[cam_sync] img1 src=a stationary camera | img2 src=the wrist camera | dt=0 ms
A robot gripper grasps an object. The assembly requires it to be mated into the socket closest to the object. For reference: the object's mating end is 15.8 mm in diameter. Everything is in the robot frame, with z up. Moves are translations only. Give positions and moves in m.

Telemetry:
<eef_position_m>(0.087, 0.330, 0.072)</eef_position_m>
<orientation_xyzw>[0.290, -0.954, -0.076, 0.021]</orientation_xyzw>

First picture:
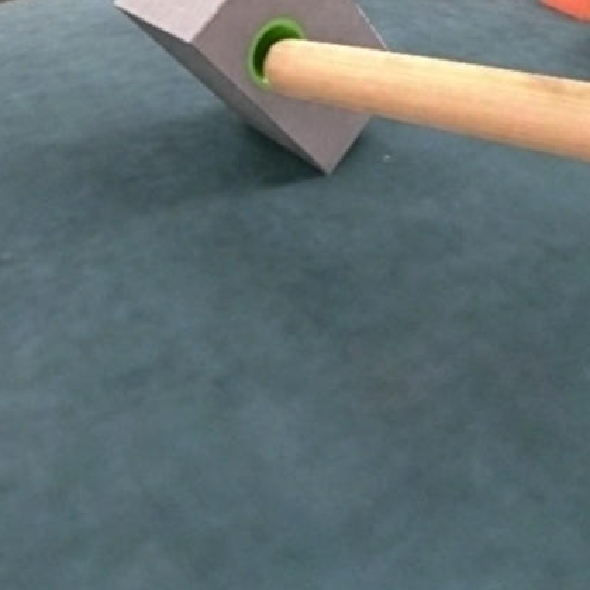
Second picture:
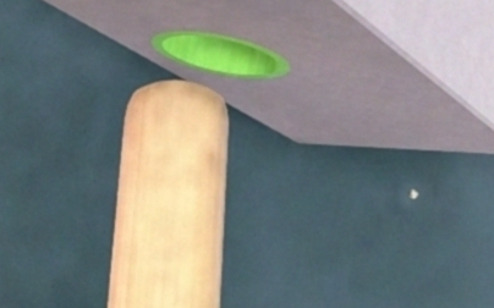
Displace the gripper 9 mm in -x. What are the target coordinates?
(0.078, 0.330, 0.072)
